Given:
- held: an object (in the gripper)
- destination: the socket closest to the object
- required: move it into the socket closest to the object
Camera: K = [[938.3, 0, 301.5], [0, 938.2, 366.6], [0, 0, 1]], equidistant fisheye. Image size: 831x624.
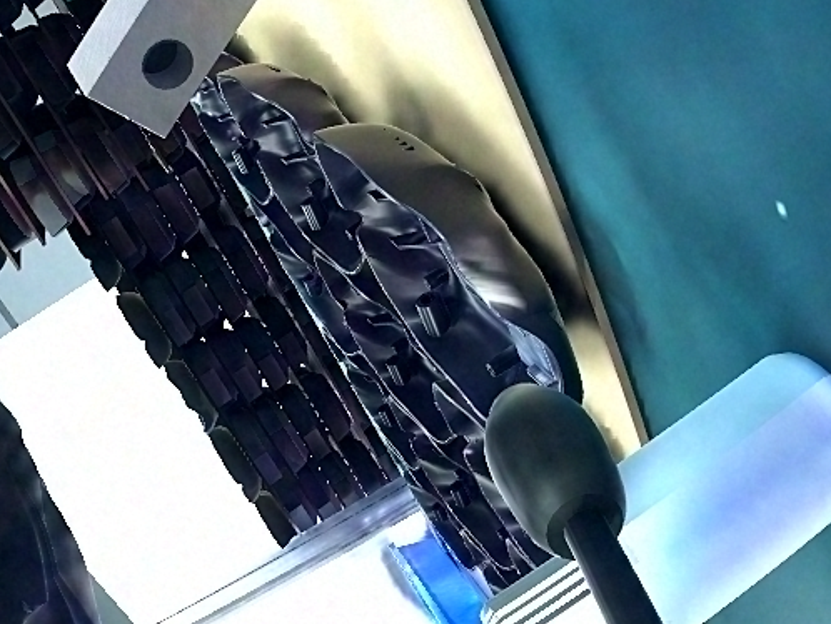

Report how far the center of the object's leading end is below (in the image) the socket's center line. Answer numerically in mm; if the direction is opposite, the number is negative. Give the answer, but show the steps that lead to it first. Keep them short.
Leading end at [522, 413], socket at [167, 64]
Gap along the axis ≈ 182.5 mm
Pushed straight in, it lands at [174, 58]
Its miss has a component of 4.8 px toward the top of the picture
Scale that way ≈ 3.22 px/mm
Offset = 4.8 / 3.22 = 1.5 mm
Answer: -1.5
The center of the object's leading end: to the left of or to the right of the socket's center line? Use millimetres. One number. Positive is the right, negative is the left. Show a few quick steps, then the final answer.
Leading end at [522, 413], socket at [167, 64]
Gap along the axis ≈ 182.5 mm
Pushed straight in, it lands at [174, 58]
Its miss has a component of 7.4 px to the right
Scale that way ≈ 3.32 px/mm
Offset = 7.4 / 3.32 = 2.2 mm
Answer: 2.2
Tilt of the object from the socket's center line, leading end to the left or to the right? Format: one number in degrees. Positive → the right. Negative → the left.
19
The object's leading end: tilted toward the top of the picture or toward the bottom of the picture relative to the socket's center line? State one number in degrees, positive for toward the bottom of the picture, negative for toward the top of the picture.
10
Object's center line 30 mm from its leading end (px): [586, 542]
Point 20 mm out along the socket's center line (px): [185, 82]
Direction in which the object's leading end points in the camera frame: [-0.03, -0.42, 0.91]
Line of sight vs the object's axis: 32°
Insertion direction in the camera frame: [-0.37, -0.53, 0.76]
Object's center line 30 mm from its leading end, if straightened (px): [657, 559]
